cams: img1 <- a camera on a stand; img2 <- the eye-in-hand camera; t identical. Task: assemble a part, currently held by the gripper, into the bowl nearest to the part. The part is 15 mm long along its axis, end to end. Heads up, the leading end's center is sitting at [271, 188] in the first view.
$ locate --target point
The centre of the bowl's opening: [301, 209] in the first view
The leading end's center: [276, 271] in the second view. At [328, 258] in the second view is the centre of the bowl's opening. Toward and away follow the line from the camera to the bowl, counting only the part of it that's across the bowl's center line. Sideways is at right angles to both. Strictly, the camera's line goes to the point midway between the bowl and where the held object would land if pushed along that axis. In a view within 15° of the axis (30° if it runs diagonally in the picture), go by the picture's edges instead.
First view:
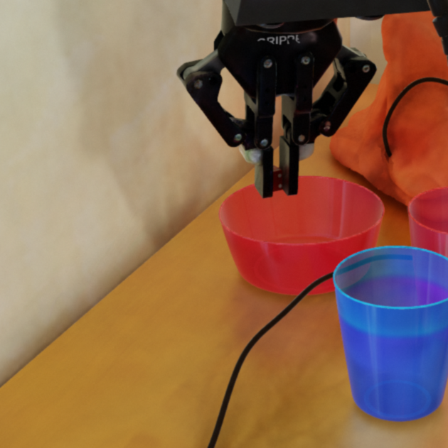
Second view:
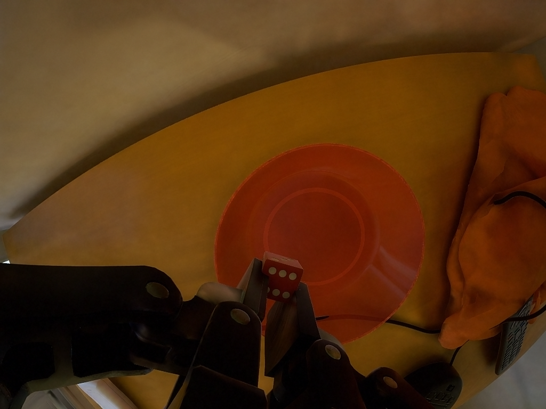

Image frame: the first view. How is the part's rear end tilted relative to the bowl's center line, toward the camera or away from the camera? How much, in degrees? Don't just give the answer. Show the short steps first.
If it were straight, the part would be seen about 66° from end-on
It's seen about 72° from end-on
Its rear end leans 72 - 66 = 6° away from the camera, so its leading end points toward the camera
So: Away, 6 deg
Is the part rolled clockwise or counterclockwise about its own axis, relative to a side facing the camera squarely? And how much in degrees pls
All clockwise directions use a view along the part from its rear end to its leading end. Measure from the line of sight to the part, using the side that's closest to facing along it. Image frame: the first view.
Counterclockwise, 28 deg
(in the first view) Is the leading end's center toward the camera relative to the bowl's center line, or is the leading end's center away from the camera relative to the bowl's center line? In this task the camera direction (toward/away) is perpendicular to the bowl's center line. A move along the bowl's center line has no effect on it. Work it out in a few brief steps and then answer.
The first view: leading end at [271, 188], bowl at [301, 209]
The second view: leading end at [276, 271], bowl at [328, 258]
Let g be the gap along the axis, d the offset away from the first view's camera, and s the offset to the right in the first view
s ≈ -21.3 mm
In the first view it looks 15.0 mm out along the axis: 0.91 g + 0.42 d + 0.01 s = 15.0
In the second view it looks -20.8 mm across the axis (right is positive): 0.99 d + 0.11 s = -20.8
Solving: g = 25.3 mm, d = -18.6 mm
So: Toward
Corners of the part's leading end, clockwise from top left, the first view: [256, 188], [275, 184], [285, 189], [266, 193]
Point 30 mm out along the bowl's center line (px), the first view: [300, 171]
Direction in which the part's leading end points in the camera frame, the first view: [0.02, 0.95, 0.31]
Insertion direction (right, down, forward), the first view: [0.00, 0.92, 0.39]
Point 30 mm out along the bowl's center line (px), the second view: [344, 280]
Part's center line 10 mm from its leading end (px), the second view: [278, 279]
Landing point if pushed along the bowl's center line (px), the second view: [275, 253]
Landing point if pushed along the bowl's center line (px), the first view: [271, 221]
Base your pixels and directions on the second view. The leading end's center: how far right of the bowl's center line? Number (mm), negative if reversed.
-24.9
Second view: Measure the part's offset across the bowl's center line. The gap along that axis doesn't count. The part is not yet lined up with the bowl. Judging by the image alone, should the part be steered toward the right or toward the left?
Toward the right
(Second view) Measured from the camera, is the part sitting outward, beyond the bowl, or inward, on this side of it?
Inward
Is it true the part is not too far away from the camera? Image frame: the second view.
Yes
